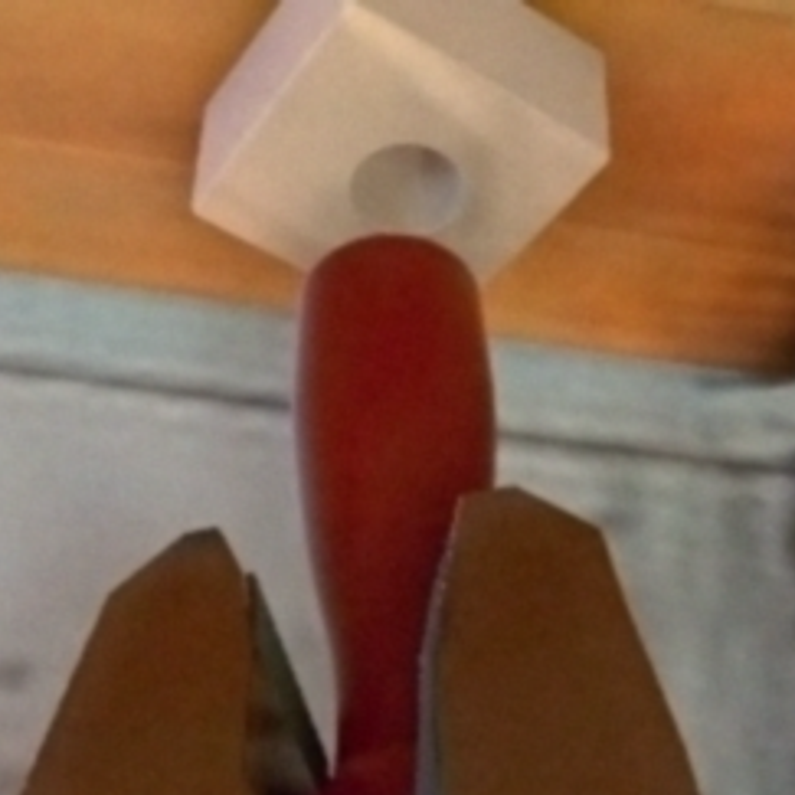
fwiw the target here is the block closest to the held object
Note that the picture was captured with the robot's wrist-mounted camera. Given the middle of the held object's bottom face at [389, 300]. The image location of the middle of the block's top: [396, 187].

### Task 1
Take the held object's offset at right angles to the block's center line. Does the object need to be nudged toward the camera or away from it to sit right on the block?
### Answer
Toward it
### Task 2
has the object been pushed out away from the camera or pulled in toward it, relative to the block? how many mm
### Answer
pushed out away from the camera, 4.6 mm
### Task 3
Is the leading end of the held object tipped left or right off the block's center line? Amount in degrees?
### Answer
Left, 3 degrees
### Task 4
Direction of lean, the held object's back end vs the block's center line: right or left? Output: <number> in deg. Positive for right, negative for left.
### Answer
+3
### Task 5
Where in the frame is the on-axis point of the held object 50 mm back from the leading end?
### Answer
[403, 746]
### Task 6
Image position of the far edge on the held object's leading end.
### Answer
[387, 364]
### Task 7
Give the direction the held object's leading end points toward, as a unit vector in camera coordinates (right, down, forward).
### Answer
[-0.02, -0.81, 0.59]
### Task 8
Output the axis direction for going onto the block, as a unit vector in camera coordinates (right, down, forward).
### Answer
[0.03, -0.81, 0.59]
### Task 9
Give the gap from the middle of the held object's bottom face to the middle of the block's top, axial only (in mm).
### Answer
10.7 mm
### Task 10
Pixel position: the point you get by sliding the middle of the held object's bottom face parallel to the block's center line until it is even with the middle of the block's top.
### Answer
[393, 224]
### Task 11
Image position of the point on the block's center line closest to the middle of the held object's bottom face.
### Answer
[392, 263]
